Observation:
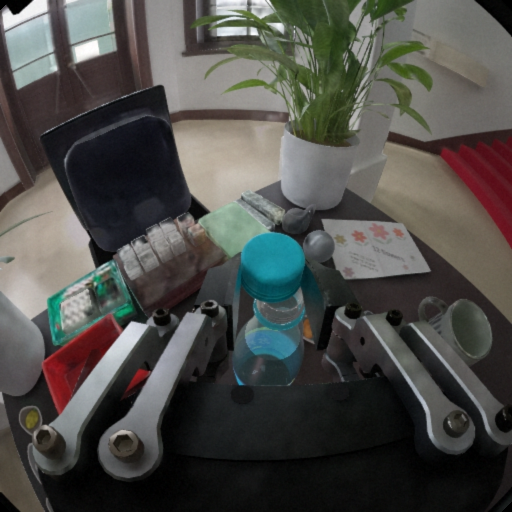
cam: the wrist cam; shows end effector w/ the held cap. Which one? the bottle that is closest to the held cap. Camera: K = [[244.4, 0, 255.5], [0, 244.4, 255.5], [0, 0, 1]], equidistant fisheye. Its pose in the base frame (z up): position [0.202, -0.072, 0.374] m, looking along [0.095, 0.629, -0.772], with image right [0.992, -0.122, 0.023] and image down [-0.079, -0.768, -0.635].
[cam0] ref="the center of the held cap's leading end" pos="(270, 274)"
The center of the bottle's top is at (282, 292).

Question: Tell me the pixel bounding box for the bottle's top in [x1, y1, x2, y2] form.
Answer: [259, 273, 305, 313]

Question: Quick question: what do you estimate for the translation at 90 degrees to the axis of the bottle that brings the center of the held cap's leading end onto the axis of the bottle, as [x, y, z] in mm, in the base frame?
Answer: [5.1, -7.9, 0.0]

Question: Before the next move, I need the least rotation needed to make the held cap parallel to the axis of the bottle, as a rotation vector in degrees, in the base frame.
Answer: [-3, 1, 0]

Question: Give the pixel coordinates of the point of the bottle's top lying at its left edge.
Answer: (259, 288)

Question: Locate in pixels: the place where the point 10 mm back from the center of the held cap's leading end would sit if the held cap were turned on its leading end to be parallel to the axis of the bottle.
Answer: (272, 262)

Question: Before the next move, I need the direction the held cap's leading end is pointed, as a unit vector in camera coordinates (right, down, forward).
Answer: [-0.02, 0.59, 0.81]

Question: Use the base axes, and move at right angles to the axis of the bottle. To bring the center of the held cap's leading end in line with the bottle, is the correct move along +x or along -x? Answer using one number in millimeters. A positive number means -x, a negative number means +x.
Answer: -5.1

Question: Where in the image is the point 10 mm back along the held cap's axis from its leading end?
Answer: (272, 263)

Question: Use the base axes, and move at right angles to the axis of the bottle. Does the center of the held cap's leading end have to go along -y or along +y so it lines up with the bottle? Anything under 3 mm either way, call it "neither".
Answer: -y

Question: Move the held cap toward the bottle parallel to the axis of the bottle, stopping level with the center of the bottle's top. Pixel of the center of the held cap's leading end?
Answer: (270, 280)

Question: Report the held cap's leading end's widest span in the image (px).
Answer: 62

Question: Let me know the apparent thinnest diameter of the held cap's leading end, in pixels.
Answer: 53

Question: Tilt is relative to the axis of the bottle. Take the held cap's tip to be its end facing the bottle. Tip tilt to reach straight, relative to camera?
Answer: 3° toward the camera.

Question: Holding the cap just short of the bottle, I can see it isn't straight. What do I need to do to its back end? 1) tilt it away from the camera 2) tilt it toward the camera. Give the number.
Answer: 1

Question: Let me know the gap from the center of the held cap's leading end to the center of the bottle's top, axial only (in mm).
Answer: 5.2

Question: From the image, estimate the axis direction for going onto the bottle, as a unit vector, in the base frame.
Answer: [0.00, 0.00, -1.00]

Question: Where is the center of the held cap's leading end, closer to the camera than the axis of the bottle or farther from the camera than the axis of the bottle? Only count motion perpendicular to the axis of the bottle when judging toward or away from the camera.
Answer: farther
